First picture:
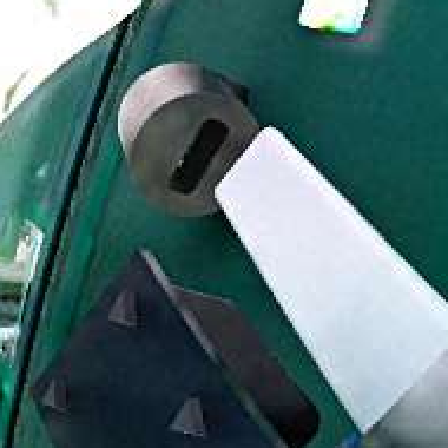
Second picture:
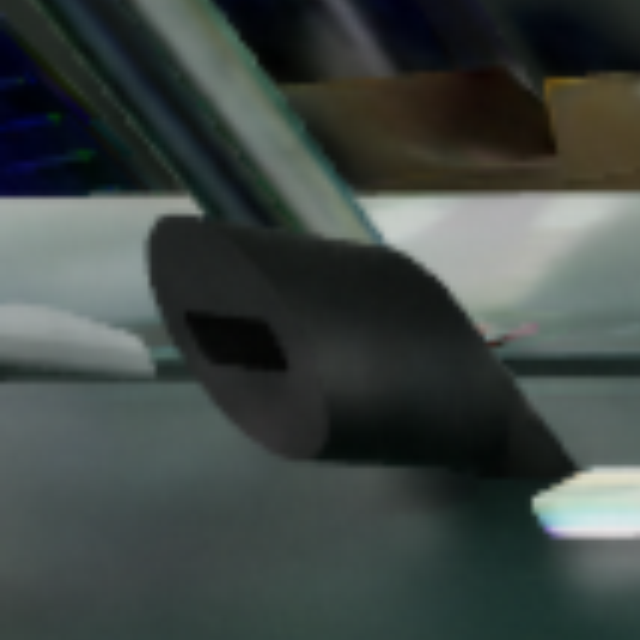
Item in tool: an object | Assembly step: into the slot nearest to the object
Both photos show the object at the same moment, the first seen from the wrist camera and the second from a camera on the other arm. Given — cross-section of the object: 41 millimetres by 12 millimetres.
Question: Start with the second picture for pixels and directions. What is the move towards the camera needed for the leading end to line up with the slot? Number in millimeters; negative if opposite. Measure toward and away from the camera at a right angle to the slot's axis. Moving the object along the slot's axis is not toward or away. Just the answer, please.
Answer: -18.2

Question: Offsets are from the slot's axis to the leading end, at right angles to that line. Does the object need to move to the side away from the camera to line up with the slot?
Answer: Yes
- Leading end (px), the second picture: (101, 344)
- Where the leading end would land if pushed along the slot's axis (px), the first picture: (223, 130)

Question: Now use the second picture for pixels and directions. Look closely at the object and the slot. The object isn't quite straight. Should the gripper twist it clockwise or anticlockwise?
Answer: anticlockwise

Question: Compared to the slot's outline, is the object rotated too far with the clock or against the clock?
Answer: with
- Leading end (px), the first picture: (248, 165)
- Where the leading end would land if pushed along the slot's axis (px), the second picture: (280, 361)
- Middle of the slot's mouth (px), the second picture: (236, 342)
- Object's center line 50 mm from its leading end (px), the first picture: (289, 220)
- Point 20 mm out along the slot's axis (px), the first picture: (208, 175)

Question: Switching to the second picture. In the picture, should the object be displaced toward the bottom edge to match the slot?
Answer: No

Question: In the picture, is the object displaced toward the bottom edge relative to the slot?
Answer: Yes
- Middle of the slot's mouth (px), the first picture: (198, 157)
